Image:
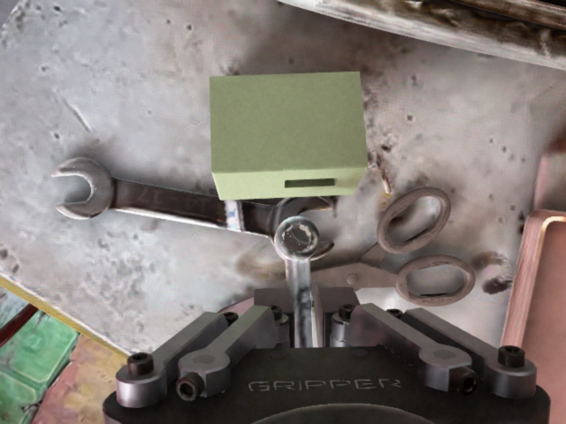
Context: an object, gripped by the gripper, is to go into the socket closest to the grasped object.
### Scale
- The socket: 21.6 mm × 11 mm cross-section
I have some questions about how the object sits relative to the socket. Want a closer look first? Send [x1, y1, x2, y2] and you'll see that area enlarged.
[170, 120, 420, 370]
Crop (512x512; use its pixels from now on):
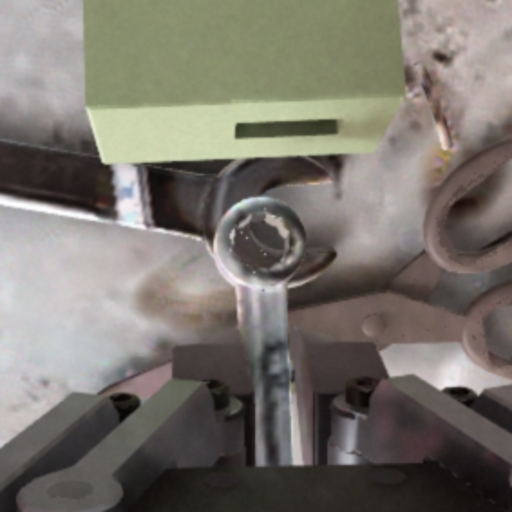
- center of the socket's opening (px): (288,128)
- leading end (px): (257,200)
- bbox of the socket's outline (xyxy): [234, 118, 345, 139]
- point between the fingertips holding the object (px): (262,333)
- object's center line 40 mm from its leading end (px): (269,403)
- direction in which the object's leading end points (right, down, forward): [-0.05, -0.97, 0.24]
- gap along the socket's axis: 13.9 mm
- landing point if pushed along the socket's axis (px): (253,133)
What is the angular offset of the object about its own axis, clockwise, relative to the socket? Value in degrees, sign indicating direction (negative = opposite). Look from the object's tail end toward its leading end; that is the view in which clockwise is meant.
2.6
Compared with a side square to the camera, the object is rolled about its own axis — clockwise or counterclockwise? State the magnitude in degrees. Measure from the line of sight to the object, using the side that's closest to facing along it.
clockwise, 6.4°
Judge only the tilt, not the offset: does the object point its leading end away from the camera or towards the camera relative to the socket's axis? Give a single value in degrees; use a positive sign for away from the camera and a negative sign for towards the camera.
0.2
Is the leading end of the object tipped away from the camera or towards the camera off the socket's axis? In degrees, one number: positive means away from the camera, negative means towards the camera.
0.2
